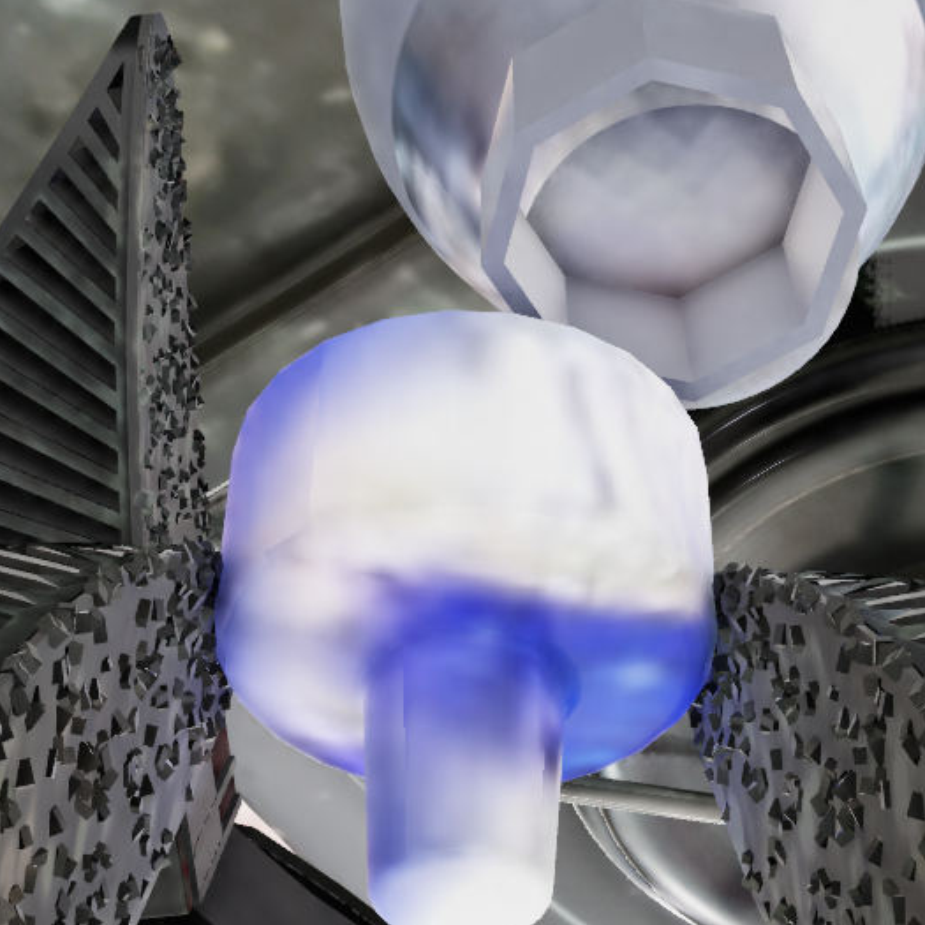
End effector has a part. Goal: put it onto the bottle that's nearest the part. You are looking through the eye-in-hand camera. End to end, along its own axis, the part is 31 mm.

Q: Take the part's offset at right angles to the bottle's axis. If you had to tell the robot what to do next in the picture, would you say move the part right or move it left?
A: I'd say move it right.

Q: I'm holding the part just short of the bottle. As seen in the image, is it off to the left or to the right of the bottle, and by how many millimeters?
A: To the left, 14.1 mm

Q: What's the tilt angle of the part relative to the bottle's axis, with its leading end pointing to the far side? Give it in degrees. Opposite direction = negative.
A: -16

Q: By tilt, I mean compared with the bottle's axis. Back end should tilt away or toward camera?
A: toward

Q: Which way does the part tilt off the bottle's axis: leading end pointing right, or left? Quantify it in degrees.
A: 2 degrees right

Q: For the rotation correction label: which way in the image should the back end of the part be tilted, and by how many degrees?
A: Right, 2°

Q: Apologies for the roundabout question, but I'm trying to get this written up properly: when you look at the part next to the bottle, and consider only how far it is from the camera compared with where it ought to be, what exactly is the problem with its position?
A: It's too far from the camera

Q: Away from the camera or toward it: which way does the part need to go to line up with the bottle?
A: toward

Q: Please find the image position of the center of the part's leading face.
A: (469, 472)

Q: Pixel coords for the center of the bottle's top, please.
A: (673, 238)

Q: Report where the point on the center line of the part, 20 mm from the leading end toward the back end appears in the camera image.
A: (463, 734)

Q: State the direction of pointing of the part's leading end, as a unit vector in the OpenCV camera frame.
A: [0.00, -0.75, 0.66]

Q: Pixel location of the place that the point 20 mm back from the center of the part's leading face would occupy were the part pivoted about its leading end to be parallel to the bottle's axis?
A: (469, 668)
